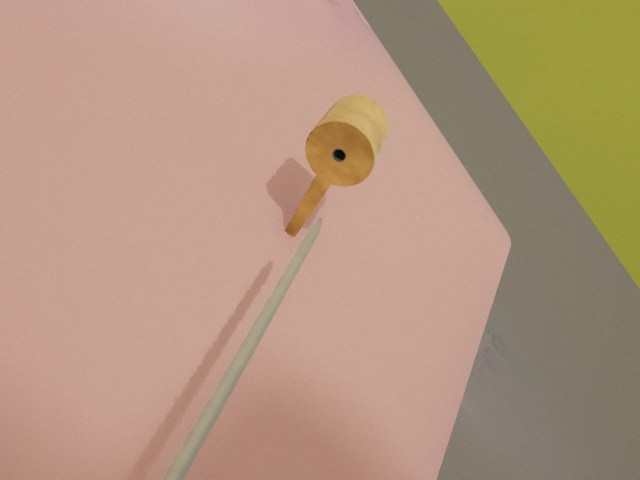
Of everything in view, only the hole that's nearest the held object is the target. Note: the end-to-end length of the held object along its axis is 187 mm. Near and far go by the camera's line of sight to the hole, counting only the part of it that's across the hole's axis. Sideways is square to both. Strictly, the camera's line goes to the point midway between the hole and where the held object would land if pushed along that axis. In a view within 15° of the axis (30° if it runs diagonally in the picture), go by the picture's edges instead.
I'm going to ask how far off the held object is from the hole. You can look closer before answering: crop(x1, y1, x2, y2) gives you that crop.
crop(270, 110, 420, 260)
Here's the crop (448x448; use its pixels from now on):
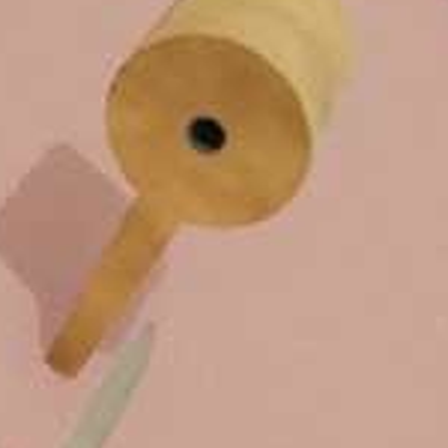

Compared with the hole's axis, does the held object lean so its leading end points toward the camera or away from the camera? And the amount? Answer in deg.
Away, 1°

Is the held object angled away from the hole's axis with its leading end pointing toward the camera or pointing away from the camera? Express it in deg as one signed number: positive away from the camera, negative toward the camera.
1

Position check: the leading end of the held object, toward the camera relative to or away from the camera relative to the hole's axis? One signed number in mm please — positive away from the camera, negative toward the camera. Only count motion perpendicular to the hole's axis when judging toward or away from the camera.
8.3
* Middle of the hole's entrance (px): (206, 135)
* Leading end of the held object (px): (151, 326)

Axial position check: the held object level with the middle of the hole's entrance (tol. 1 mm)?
No
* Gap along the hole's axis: 32.0 mm
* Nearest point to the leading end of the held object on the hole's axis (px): (133, 250)
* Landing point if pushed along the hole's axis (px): (220, 205)
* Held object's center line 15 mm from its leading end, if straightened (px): (111, 395)
